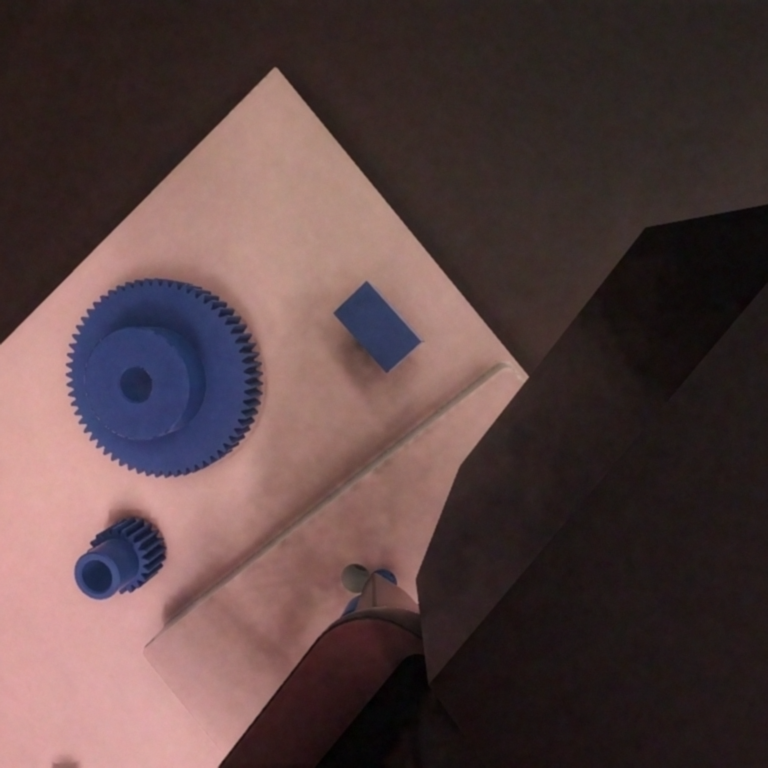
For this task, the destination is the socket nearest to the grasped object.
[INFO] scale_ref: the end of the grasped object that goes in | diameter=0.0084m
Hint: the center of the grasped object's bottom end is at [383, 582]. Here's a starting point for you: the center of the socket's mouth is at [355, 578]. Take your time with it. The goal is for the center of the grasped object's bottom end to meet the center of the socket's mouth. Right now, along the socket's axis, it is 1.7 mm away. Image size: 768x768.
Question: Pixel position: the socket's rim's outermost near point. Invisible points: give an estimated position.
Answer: [360, 565]

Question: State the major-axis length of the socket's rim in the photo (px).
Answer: 30 px

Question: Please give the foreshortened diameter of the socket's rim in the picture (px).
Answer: 28 px

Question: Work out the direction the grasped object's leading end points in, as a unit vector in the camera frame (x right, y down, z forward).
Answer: [0.17, -0.06, 0.98]

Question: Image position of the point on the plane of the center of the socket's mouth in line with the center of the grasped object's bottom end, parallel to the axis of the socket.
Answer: [383, 579]

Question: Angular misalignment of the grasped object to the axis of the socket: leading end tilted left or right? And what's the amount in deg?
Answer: right, 3°

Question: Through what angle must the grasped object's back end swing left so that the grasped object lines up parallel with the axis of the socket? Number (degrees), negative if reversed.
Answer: -3

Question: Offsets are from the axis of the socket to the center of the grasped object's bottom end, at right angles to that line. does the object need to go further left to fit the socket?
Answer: yes

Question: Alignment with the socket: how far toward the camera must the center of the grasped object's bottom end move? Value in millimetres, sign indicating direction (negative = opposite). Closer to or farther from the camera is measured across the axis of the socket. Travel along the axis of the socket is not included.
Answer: -3

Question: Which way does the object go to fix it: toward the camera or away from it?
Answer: Away from the camera, 3 mm.
